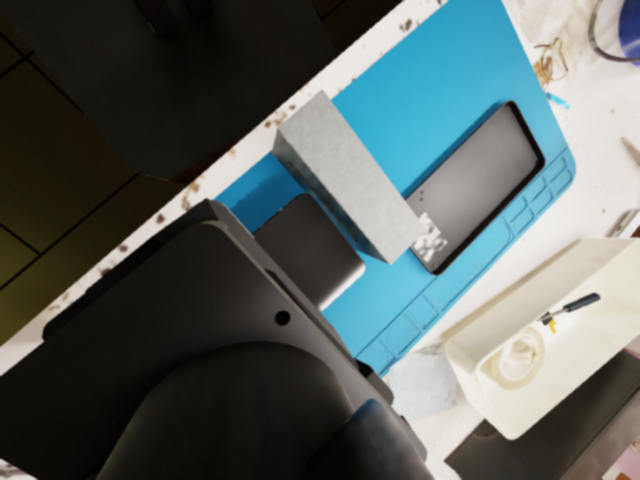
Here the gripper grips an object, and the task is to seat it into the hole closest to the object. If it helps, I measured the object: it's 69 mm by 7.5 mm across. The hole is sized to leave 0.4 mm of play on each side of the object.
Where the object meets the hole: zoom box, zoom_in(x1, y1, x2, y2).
zoom_in(190, 130, 430, 370)
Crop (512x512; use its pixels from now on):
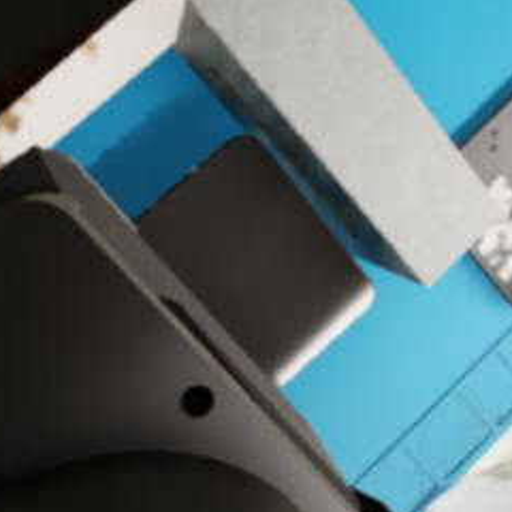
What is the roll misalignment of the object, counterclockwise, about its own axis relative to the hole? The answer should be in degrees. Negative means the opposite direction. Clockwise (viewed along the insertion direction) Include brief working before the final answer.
Across its leading end, its midline runs from [252, 133] to [374, 286]
Matched to the hole, that would run from [252, 133] to [374, 286]
So it's rolled about 0°
So: 0
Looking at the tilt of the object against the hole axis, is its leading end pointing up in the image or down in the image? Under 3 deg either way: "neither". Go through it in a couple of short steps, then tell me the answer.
Leading end at [316, 213]
30 mm back along its center line: [243, 277]
If it were straight, that would be at [245, 280]
The difference has a component of 3.9 px up in the image
At about 3.26 px/mm, that's 3.9 / 3.26 = 1.2 mm
Its rear end leans asin(1.2 / 30) = 2° that way, so its leading end points down in the image
So: neither
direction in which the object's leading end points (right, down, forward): [0.75, -0.65, 0.09]
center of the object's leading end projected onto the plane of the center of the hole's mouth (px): [328, 202]
